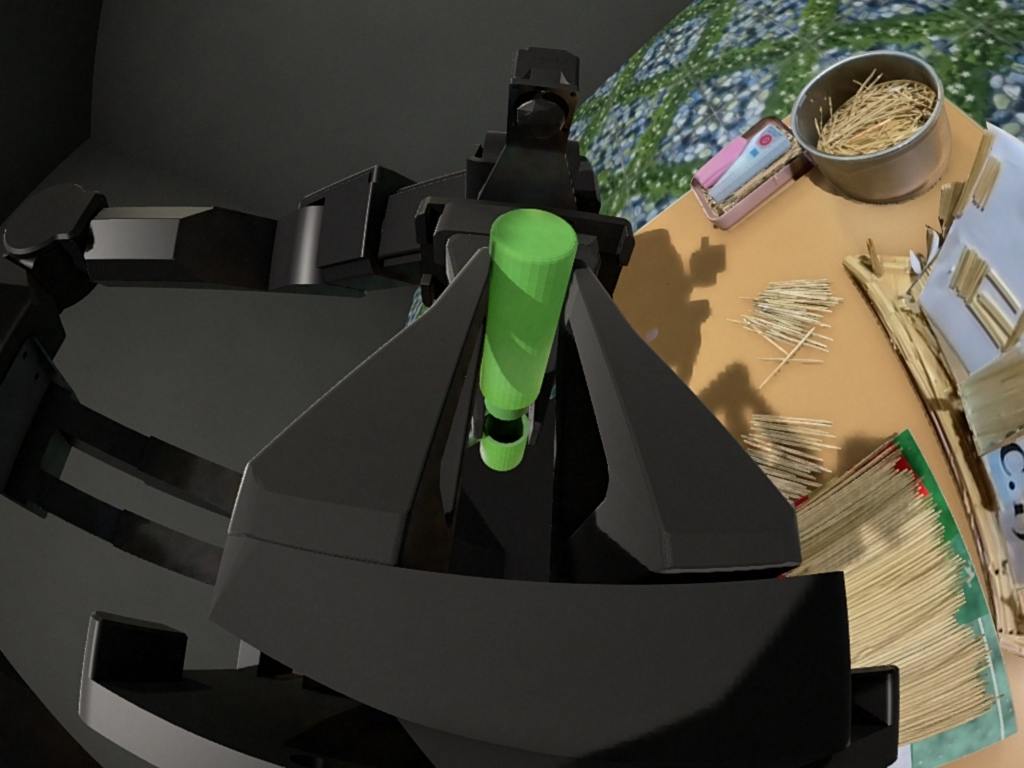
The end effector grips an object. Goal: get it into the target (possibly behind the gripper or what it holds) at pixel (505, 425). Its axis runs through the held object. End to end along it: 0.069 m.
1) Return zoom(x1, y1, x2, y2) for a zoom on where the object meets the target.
zoom(400, 300, 640, 540)
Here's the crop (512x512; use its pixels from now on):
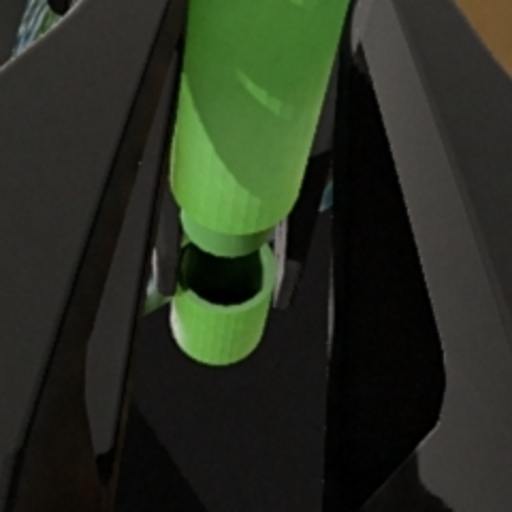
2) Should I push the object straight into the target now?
Not yet. Move the object 1 mm right and 7 mm away from the camera. Then push it straight in.
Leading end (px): [228, 215]
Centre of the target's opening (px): [225, 267]
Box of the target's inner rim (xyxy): [181, 229, 268, 306]
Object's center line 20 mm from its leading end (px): [241, 139]
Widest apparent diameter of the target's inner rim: 87 px
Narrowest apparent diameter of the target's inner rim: 75 px
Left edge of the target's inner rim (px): [182, 260]
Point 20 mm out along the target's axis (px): [234, 210]
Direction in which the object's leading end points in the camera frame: [-0.10, 0.56, 0.82]
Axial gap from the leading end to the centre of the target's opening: 29 mm
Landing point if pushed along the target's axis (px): [216, 300]
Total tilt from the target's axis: 1°
